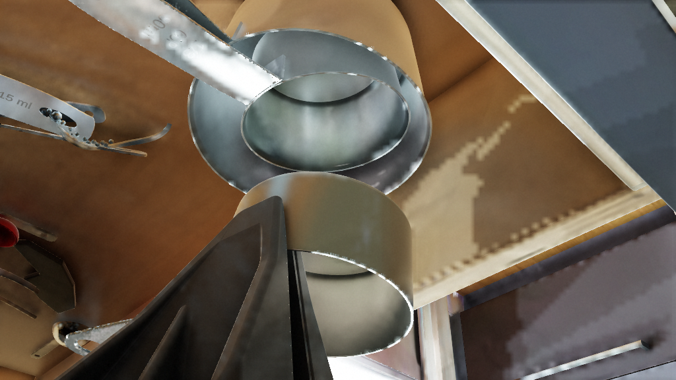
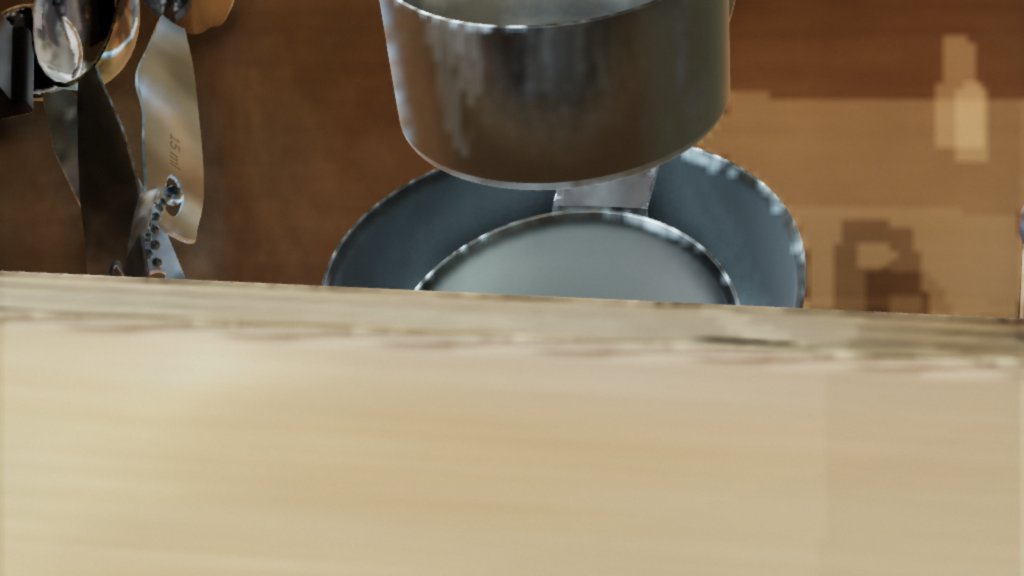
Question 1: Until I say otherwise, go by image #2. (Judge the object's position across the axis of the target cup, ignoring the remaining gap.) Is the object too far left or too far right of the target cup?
right

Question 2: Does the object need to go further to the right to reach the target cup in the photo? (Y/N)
N

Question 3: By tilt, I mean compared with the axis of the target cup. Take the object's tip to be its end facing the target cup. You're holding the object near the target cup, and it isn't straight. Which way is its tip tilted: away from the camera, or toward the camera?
toward

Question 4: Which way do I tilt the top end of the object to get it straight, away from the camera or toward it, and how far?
Toward the camera, 5 degrees

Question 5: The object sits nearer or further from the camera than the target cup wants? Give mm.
Nearer, 6.1 mm.

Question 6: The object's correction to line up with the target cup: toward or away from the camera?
Away
